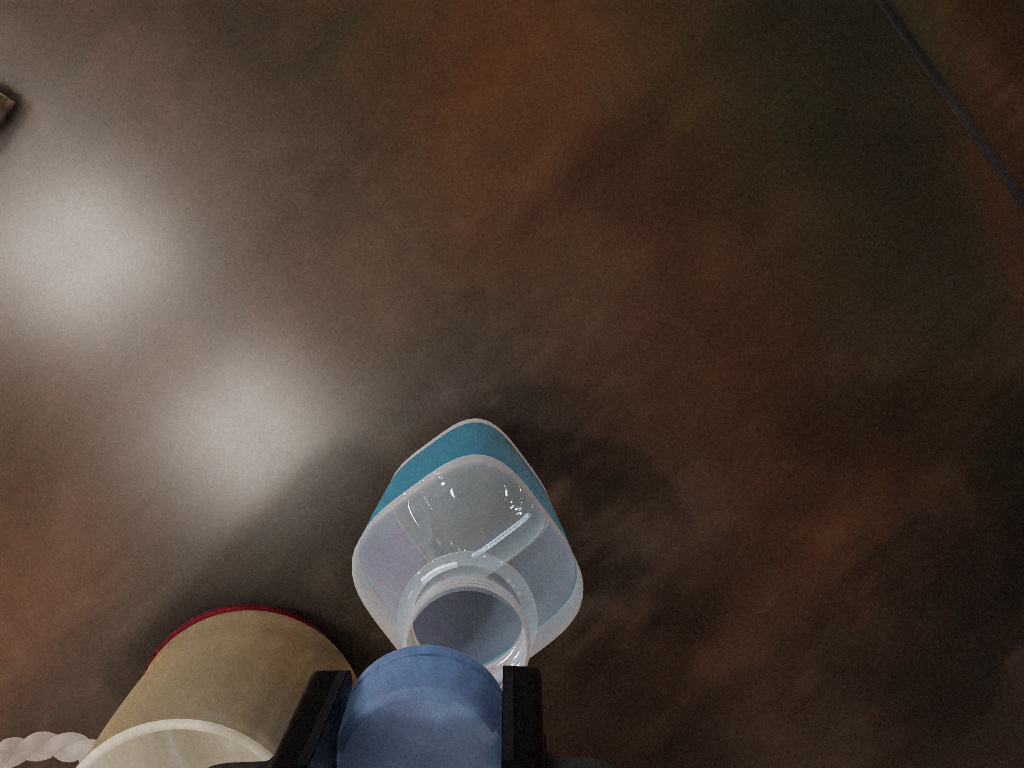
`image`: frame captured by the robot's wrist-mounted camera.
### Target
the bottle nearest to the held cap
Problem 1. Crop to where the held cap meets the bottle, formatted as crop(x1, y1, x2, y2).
crop(240, 418, 590, 768)
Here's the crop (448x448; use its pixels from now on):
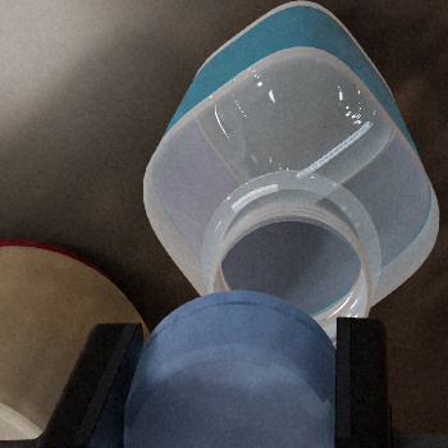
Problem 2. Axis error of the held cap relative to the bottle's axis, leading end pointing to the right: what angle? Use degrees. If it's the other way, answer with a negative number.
1
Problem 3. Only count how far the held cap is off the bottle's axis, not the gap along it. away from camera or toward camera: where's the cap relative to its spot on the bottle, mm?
away from camera, 7 mm
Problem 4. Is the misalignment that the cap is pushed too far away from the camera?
Yes
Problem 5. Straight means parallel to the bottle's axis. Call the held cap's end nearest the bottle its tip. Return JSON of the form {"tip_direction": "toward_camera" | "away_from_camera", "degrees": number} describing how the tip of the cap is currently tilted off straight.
{"tip_direction": "toward_camera", "degrees": 6}
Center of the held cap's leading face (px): (239, 385)
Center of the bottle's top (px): (290, 295)
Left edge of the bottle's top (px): (207, 290)
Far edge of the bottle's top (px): (284, 374)
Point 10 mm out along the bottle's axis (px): (289, 320)
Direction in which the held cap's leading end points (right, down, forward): [-0.02, -0.19, 0.98]
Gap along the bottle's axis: 17 mm
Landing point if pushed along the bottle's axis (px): (245, 335)
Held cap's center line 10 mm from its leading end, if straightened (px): (235, 418)
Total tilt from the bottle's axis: 7°
